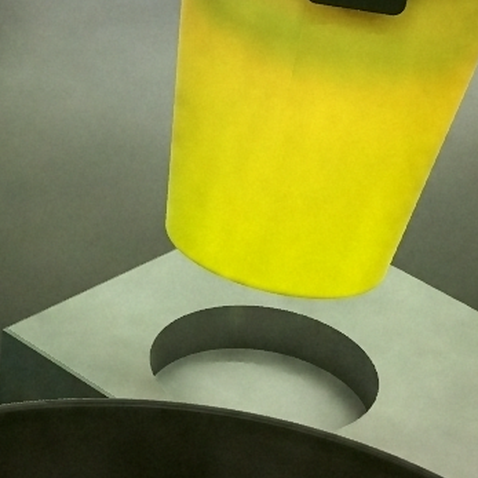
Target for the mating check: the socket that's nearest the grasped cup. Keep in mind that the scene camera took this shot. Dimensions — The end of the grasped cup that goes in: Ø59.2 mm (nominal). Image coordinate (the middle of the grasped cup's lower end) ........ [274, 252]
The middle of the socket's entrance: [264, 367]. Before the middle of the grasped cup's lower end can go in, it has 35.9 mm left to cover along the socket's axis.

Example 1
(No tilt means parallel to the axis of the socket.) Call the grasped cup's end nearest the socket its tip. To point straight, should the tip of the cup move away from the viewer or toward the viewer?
away
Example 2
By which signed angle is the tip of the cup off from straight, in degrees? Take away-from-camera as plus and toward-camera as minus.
-9°
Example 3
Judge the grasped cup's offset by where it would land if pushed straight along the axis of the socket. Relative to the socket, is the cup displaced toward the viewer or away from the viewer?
Toward the viewer
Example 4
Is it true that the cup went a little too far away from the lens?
No
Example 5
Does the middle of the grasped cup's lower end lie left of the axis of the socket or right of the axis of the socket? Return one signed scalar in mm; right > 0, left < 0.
-2
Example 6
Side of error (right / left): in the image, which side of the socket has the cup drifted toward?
Left
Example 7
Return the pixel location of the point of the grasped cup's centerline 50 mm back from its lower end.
[319, 62]
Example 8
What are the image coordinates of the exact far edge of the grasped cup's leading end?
[279, 213]
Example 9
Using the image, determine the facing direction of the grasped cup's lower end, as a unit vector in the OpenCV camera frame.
[-0.20, 0.91, 0.37]
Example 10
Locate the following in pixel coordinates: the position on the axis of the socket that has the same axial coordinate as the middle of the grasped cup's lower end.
[282, 248]
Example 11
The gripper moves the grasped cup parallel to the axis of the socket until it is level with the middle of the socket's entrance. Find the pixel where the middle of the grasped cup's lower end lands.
[256, 372]
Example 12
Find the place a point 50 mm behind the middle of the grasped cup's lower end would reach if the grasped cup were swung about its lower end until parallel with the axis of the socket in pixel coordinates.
[301, 70]
